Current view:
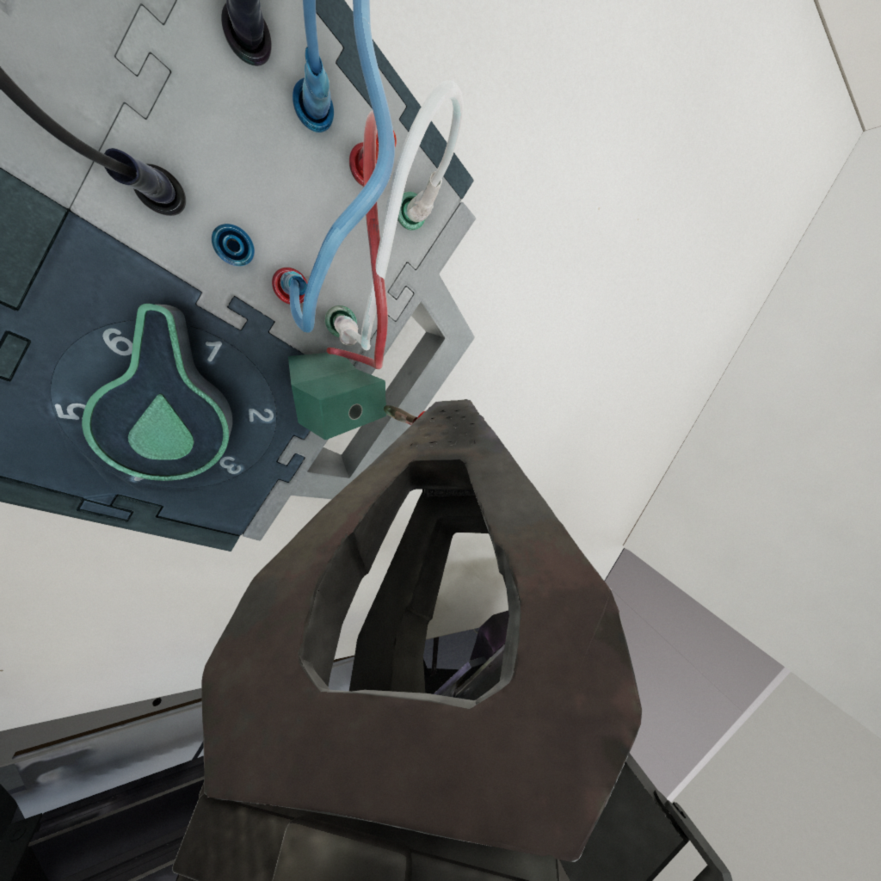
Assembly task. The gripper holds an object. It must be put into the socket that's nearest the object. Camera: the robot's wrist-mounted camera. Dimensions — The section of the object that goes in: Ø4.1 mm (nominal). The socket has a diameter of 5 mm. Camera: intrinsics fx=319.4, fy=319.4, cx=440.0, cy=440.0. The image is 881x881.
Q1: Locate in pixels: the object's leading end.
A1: (386, 408)

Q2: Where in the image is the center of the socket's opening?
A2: (355, 411)

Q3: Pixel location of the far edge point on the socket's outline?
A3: (360, 414)

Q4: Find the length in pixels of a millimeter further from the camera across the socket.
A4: 2.3

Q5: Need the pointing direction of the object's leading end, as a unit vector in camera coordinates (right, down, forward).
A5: [-0.76, -0.37, 0.54]

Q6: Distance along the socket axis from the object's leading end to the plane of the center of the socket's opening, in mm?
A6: 2 mm

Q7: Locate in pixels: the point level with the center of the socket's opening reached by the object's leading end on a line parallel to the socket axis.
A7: (381, 406)

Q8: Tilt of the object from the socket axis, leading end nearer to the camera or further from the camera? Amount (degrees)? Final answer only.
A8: 1° further

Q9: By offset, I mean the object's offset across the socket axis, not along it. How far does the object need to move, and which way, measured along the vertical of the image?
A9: 6 mm toward the bottom

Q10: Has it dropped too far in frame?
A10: No

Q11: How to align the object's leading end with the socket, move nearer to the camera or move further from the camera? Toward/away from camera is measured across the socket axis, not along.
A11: nearer
